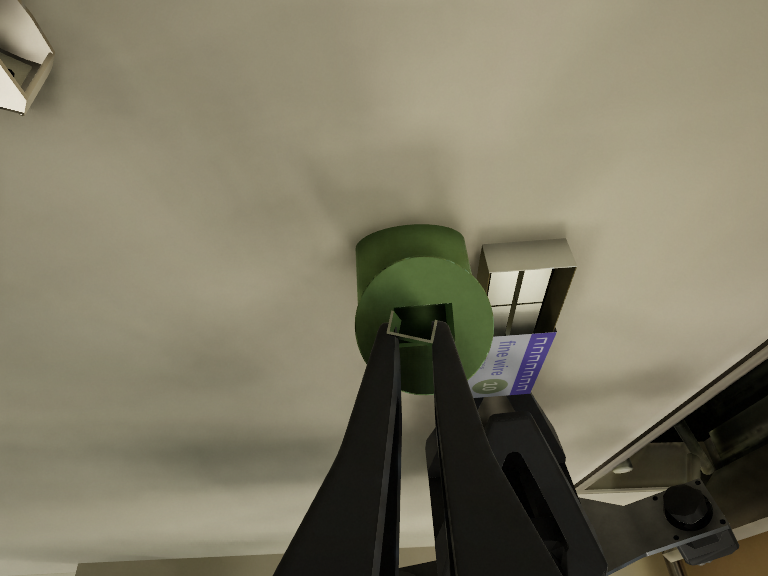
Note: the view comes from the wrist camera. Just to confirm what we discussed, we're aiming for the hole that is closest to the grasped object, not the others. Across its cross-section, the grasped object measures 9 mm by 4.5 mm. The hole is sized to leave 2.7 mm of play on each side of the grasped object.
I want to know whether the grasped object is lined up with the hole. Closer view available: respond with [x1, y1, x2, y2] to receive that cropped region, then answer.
[330, 260, 470, 400]
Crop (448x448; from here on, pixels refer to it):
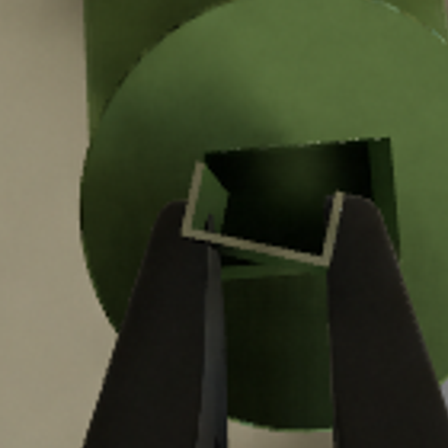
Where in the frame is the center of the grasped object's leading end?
(274, 234)
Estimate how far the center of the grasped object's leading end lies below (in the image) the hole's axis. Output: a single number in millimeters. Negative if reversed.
1.9
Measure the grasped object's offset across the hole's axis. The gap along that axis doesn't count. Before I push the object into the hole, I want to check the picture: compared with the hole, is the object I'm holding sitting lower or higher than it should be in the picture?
lower
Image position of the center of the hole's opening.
(302, 208)
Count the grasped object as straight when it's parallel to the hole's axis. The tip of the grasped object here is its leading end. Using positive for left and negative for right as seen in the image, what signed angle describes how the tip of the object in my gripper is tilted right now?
-5°
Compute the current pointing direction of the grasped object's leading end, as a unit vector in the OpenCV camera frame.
[0.09, 0.14, 0.99]
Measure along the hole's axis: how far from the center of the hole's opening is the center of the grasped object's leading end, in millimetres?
Unclear when looking along the axis: probably 0 to 8 mm. A side view would help.
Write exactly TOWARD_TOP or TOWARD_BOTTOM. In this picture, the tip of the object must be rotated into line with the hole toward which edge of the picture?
TOWARD_TOP
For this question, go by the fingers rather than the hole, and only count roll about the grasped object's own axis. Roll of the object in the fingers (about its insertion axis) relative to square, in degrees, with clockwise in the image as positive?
14°
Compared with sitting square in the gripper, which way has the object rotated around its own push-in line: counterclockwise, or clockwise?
It has rotated clockwise, by 14 degrees.
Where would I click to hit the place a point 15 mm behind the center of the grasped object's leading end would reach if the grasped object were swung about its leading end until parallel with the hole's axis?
(287, 244)
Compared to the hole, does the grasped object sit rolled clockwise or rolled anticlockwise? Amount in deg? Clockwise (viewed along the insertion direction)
17° clockwise
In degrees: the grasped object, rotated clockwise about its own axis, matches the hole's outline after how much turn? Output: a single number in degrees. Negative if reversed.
-17
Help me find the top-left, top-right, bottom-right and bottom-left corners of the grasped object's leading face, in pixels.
(222, 192), (340, 217), (328, 277), (209, 251)
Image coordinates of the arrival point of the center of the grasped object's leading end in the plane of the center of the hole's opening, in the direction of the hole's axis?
(272, 233)
